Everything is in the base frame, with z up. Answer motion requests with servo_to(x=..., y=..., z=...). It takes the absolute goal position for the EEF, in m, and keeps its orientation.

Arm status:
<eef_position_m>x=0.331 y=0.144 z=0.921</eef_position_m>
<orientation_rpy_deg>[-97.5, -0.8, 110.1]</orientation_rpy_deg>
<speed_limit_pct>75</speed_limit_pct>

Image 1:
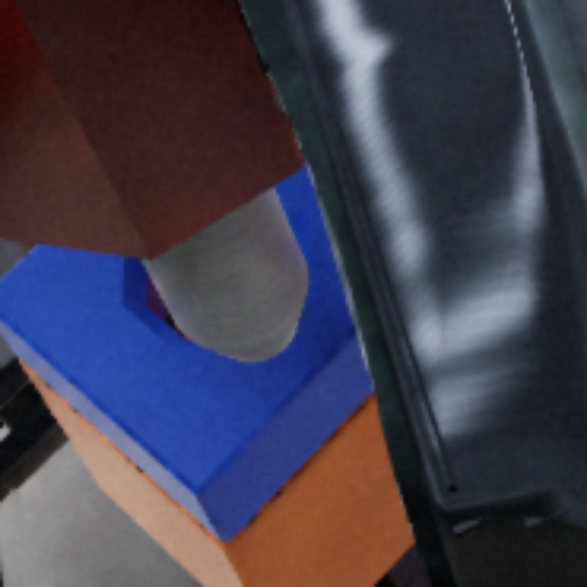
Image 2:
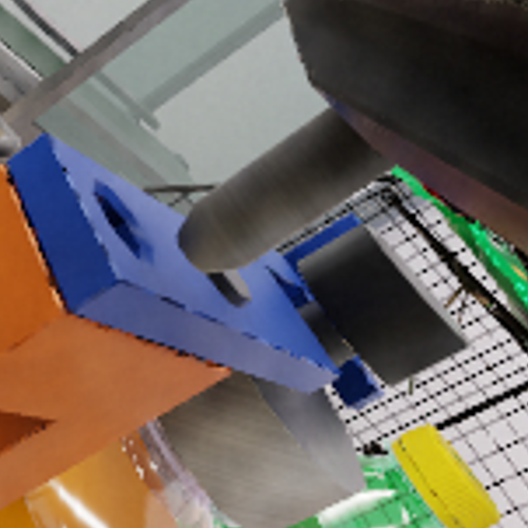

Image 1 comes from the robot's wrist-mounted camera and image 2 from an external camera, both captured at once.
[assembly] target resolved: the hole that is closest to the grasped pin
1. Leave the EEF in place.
servo_to(x=0.331, y=0.144, z=0.921)
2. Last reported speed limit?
75%
